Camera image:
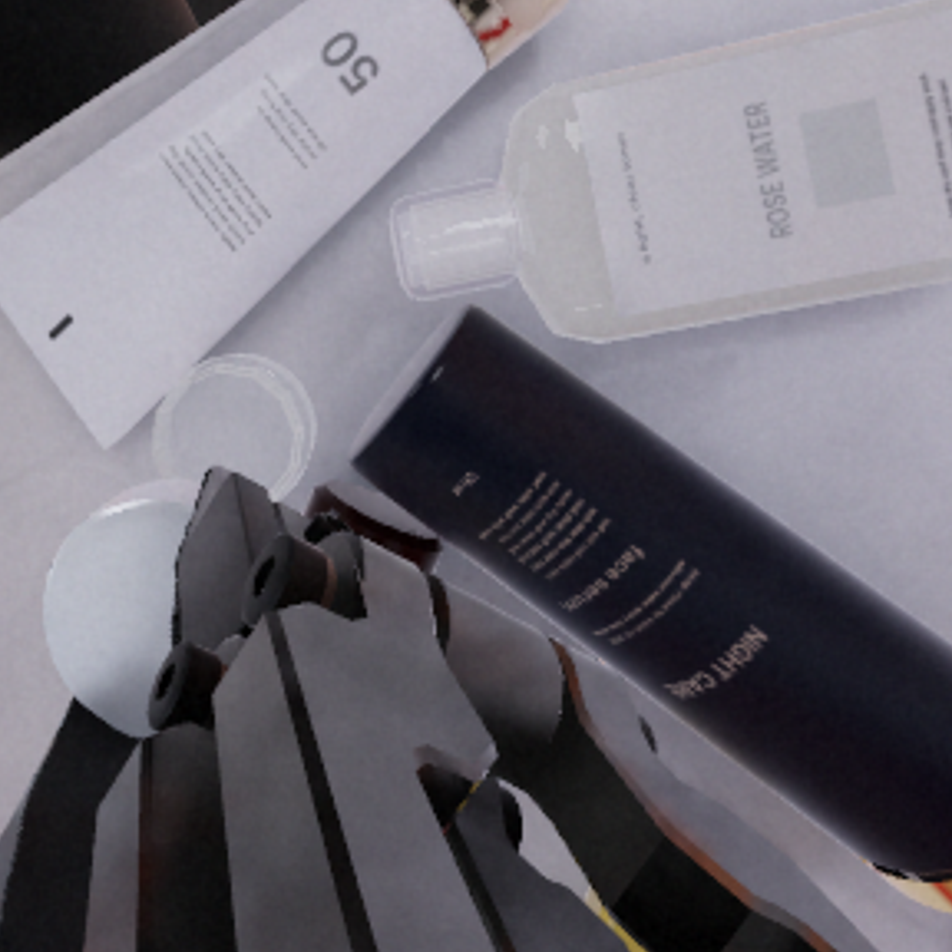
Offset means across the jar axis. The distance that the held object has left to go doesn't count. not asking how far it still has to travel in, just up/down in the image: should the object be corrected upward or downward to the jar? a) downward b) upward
b
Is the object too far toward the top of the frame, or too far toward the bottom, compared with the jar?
Too far toward the bottom
